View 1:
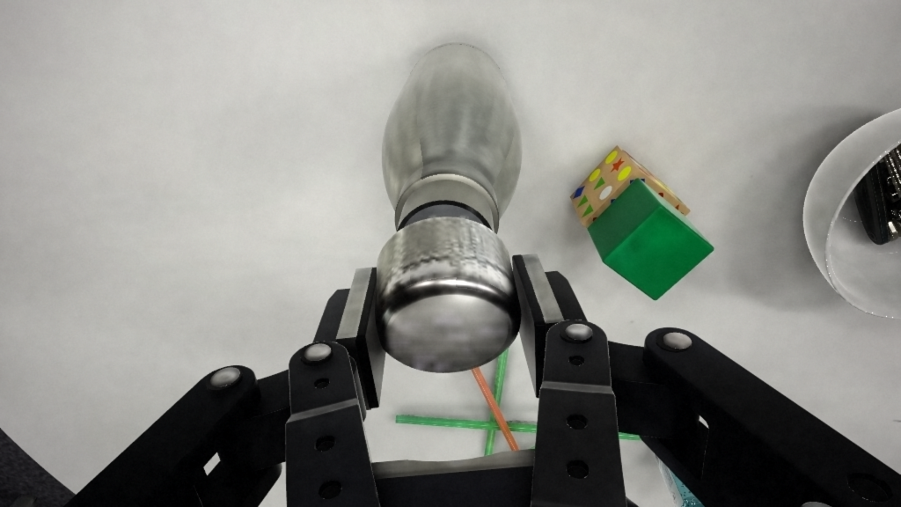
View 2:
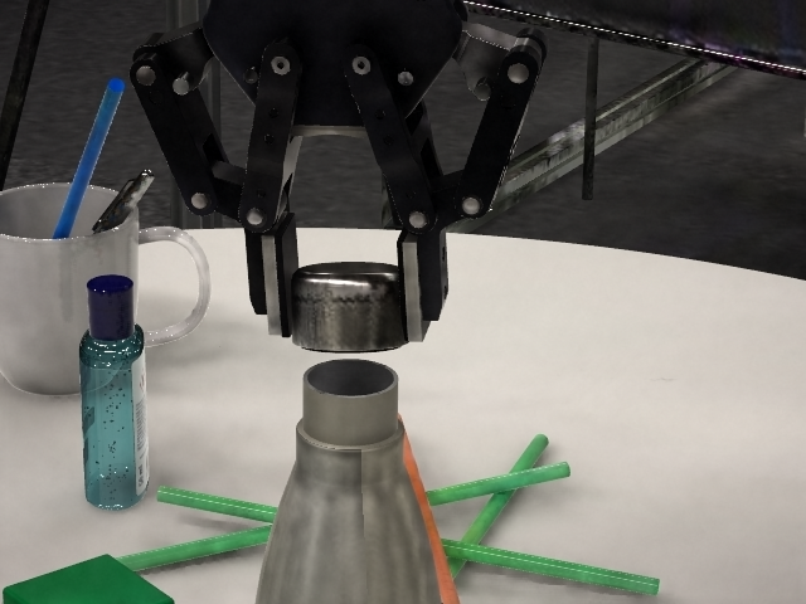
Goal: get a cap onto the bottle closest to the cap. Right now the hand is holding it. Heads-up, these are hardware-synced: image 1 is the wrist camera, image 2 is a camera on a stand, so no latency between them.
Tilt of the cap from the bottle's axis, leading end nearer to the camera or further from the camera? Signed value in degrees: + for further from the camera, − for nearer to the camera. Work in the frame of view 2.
-15

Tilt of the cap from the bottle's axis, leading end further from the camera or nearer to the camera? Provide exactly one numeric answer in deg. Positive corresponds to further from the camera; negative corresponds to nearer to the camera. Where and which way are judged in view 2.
-15

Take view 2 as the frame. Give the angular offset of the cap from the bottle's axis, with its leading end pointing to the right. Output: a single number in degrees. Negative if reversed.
+1
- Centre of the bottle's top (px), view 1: [444, 247]
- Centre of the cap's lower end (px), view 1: [443, 265]
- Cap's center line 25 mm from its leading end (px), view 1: [448, 331]
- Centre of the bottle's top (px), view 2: [350, 377]
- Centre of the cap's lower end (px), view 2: [351, 345]
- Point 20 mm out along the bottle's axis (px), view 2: [350, 322]
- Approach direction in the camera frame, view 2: [-0.01, 0.92, 0.38]
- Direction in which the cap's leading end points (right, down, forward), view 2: [0.01, 0.99, 0.13]
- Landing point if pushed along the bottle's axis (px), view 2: [350, 377]
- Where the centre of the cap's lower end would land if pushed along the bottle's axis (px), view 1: [444, 247]
